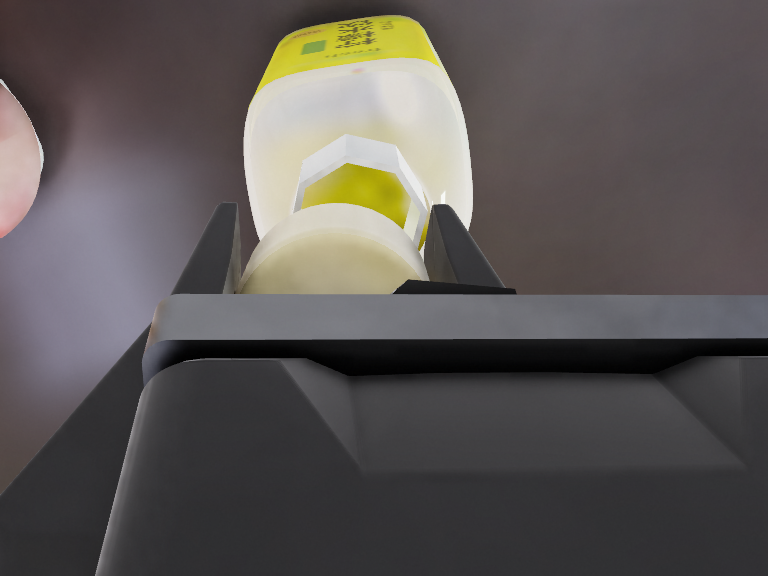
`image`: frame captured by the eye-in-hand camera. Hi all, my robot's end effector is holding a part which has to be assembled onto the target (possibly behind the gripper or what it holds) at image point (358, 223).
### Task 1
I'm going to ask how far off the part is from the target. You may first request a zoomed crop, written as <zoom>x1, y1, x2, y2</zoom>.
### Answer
<zoom>140, 140, 460, 460</zoom>
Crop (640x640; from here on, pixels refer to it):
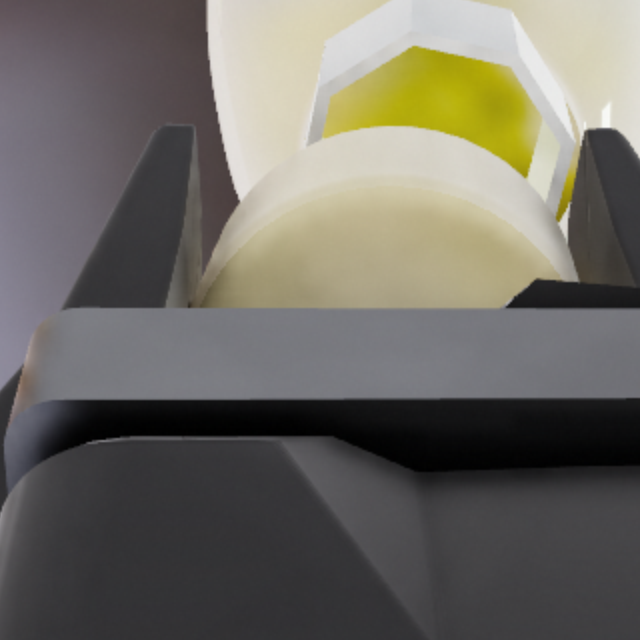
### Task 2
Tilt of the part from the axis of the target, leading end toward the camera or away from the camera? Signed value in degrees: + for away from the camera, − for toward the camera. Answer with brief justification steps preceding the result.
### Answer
Leading end at [392, 311]
10 mm back along its center line: [391, 345]
If it were straight, that would be at [391, 358]
The difference has a component of 13.2 px toward the camera
At about 10.62 px/mm, that's 13.2 / 10.62 = 1.2 mm
Its rear end leans asin(1.2 / 10) = 7° that way, so its leading end points away from the camera
So: 7
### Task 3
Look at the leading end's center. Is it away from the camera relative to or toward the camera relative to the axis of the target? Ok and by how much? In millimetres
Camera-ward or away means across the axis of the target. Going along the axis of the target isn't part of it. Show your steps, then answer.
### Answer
Leading end at [392, 311], target at [436, 166]
Gap along the axis ≈ 24.4 mm
Pushed straight on, it lands at [393, 214]
Its miss has a component of 47.1 px away from the camera
Scale that way ≈ 9.21 px/mm
Offset = 47.1 / 9.21 = 5.1 mm
So: 5.1 mm away
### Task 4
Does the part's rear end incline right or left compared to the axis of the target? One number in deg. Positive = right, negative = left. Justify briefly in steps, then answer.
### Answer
Leading end at [392, 311]
10 mm back along its center line: [391, 345]
If it were straight, that would be at [391, 358]
The difference has a component of 0.1 px right
At about 11.75 px/mm, that's 0.1 / 11.75 = 0.0 mm
Its rear end leans asin(0.0 / 10) = 0° that way
So: 0
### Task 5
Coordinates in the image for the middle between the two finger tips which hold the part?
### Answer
[389, 171]
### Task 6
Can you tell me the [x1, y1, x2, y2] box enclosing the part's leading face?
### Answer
[205, 127, 577, 484]
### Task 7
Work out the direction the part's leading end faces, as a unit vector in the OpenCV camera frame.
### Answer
[-0.04, -0.28, 0.96]
